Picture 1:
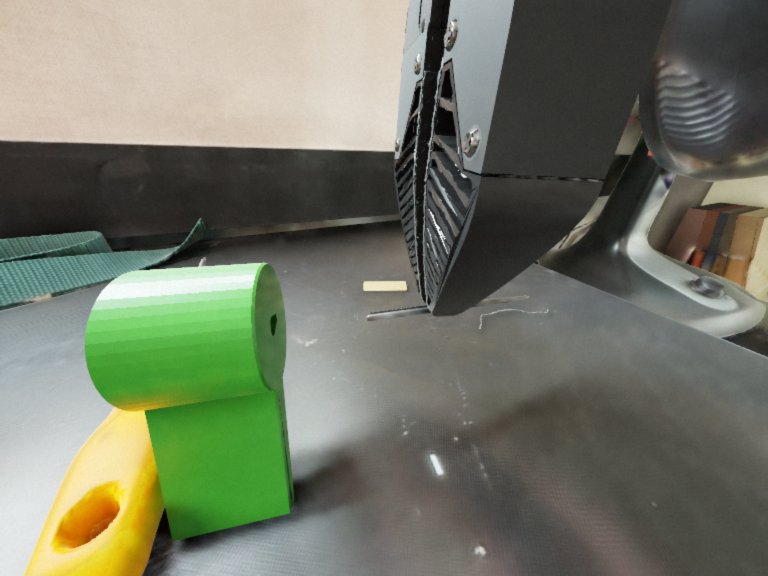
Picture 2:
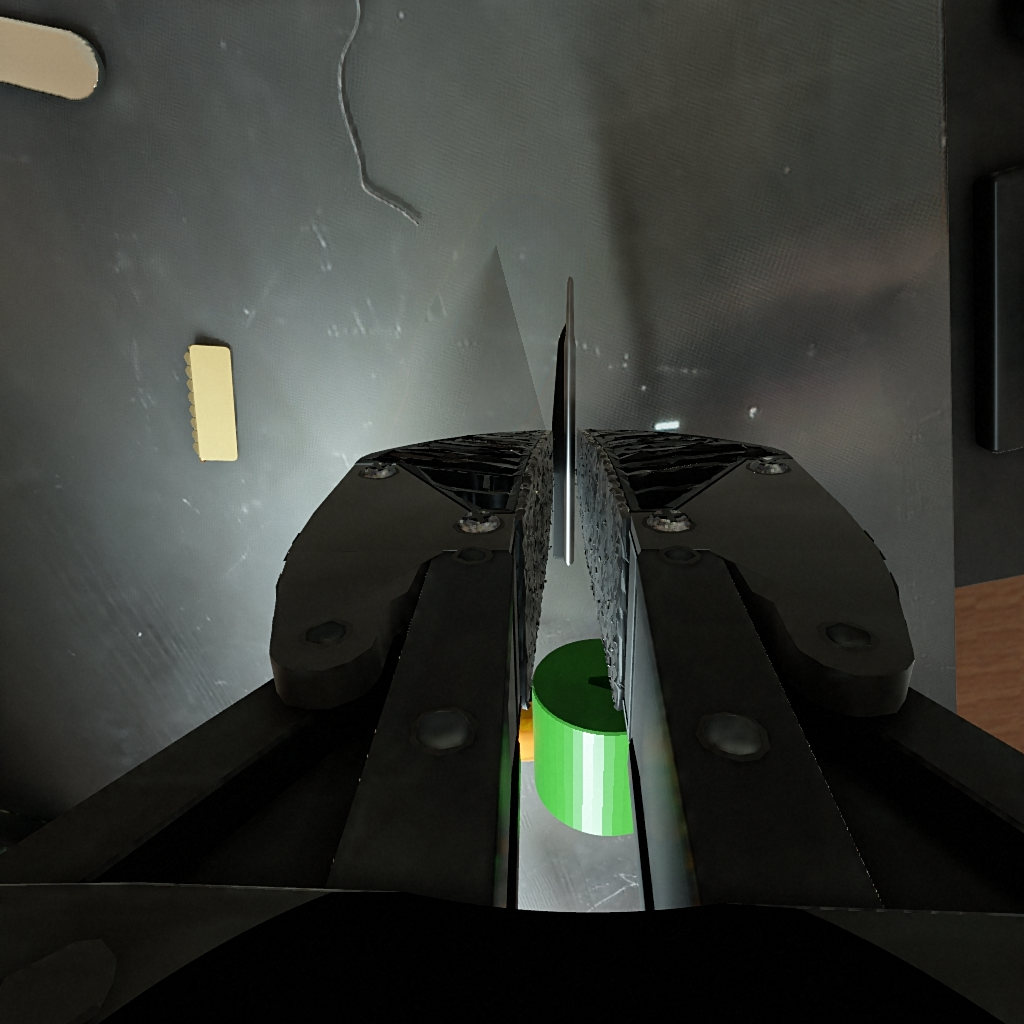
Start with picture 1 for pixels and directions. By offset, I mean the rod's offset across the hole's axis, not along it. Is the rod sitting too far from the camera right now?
Yes

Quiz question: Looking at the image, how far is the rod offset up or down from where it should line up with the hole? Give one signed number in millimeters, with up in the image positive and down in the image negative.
-0.7 mm

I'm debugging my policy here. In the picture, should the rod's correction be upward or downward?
Upward
